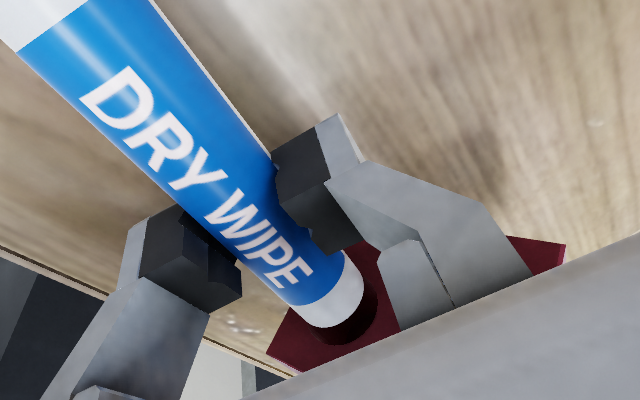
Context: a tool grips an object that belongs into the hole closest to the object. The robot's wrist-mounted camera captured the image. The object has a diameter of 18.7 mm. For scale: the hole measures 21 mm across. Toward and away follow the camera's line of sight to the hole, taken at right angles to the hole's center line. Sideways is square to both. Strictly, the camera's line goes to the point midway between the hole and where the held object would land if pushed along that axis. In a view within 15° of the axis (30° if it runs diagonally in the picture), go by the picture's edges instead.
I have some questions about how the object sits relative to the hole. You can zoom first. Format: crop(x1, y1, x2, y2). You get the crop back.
crop(120, 70, 450, 400)
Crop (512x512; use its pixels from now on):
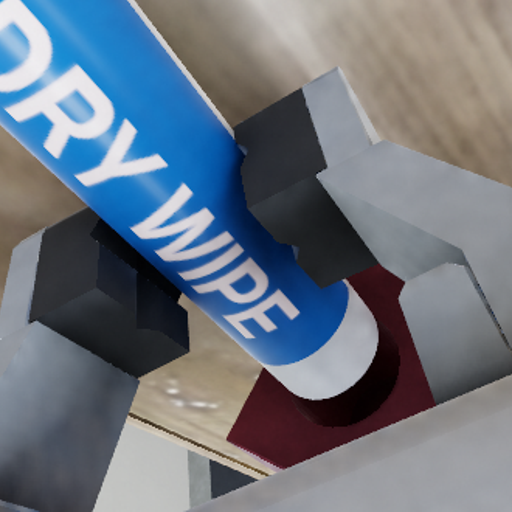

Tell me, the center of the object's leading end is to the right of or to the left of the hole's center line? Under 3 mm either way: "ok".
ok

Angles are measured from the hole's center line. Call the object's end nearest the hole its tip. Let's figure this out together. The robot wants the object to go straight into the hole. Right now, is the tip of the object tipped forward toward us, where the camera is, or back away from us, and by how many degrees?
Forward toward us, 4 degrees.

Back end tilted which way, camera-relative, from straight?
Away from the camera.

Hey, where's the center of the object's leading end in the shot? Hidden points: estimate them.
(328, 347)

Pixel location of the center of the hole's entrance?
(342, 366)

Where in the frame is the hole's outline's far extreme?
(309, 331)

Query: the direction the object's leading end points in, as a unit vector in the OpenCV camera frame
[0.46, 0.64, 0.61]

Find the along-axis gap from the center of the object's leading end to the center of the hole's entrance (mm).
6.6 mm

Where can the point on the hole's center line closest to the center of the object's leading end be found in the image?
(326, 350)

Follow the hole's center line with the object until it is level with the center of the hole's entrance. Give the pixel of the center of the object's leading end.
(343, 364)
